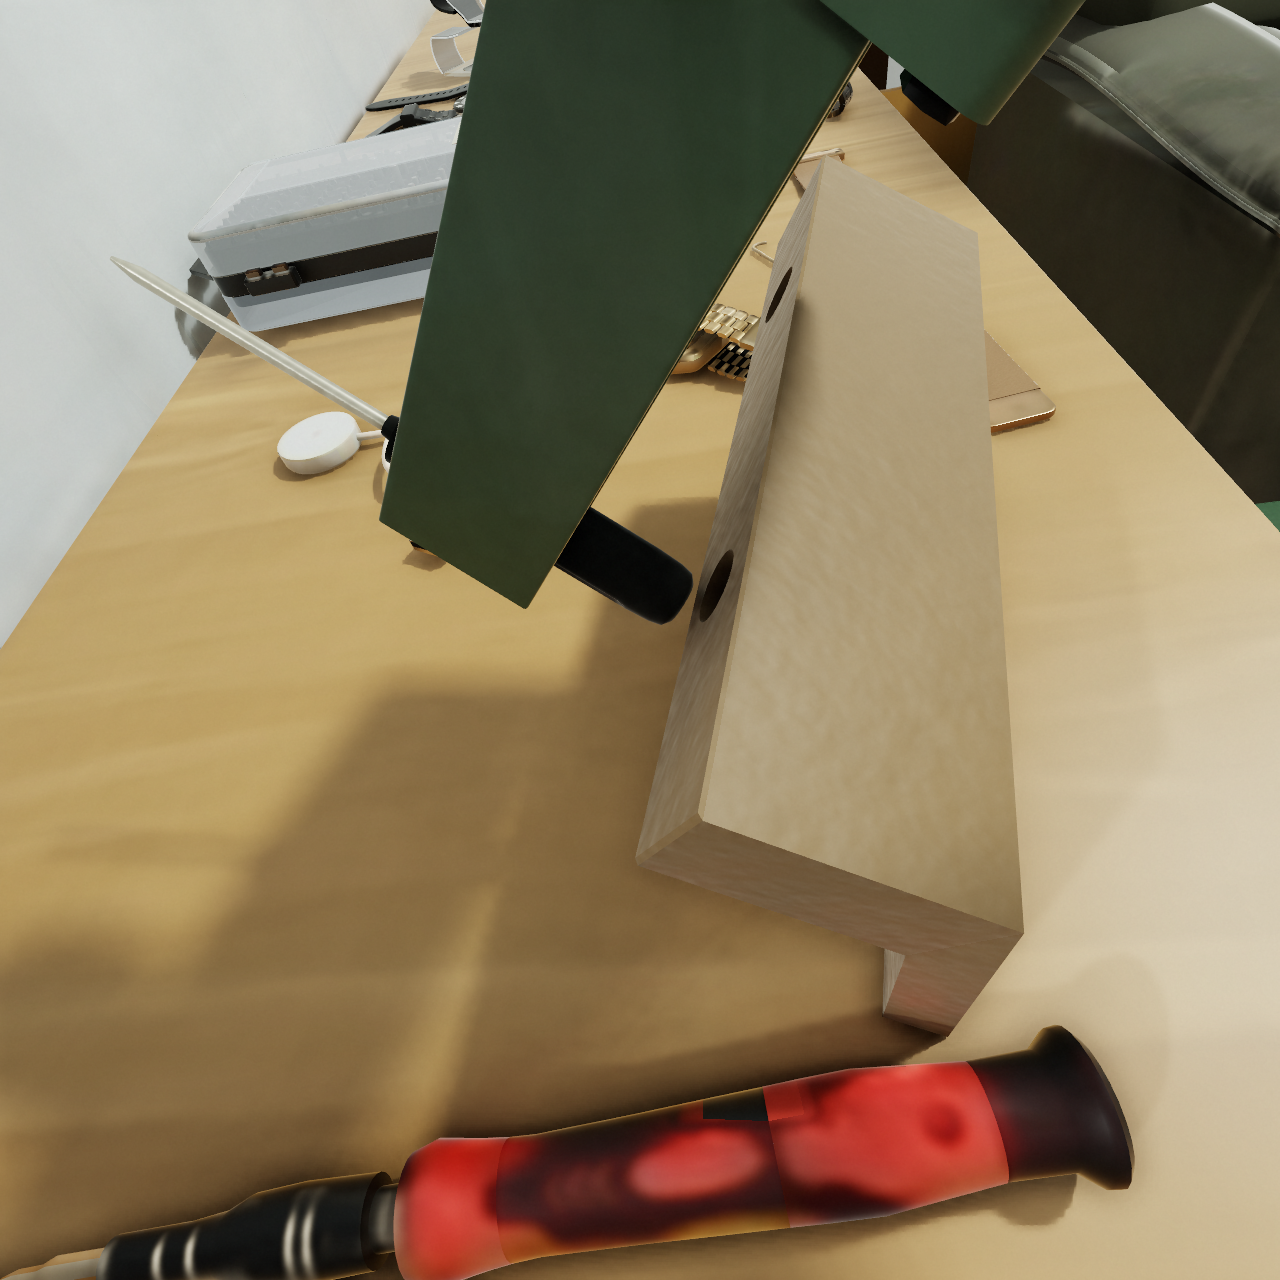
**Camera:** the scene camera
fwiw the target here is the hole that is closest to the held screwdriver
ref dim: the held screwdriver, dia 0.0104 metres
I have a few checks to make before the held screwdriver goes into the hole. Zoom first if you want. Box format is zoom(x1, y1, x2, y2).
zoom(500, 450, 810, 760)
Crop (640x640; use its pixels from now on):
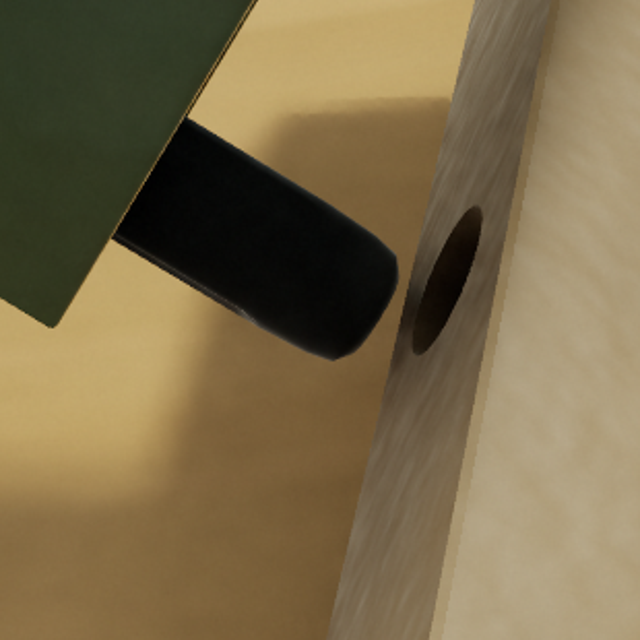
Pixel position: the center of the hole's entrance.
(446, 280)
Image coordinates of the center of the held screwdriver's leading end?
(374, 314)
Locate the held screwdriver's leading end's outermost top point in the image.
(407, 260)
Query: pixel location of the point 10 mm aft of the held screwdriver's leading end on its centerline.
(258, 244)
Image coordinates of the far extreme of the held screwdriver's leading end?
(366, 310)
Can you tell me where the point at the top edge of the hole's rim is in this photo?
(477, 204)
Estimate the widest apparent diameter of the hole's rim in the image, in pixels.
162 px
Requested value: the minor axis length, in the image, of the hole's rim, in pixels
36 px
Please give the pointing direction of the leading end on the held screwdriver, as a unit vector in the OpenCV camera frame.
[0.85, 0.51, 0.13]
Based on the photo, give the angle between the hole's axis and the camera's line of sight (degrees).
77.4°
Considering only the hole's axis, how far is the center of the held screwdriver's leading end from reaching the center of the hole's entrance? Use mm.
2.1 mm
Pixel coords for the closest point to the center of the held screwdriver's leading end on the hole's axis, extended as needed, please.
(418, 269)
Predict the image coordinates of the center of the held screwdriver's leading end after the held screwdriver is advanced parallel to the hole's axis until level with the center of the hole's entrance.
(400, 325)
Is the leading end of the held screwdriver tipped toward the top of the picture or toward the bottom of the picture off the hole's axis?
down
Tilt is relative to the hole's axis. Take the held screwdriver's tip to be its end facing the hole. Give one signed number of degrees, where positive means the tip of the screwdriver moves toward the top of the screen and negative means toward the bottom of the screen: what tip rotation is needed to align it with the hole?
9.3
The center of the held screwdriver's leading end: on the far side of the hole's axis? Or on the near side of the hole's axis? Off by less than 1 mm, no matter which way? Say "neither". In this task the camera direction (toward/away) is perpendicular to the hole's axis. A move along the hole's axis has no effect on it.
far side
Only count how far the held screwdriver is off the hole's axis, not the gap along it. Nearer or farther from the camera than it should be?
farther
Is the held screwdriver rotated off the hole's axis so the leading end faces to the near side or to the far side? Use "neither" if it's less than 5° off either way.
neither
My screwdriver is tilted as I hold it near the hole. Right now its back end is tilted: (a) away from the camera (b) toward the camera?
a
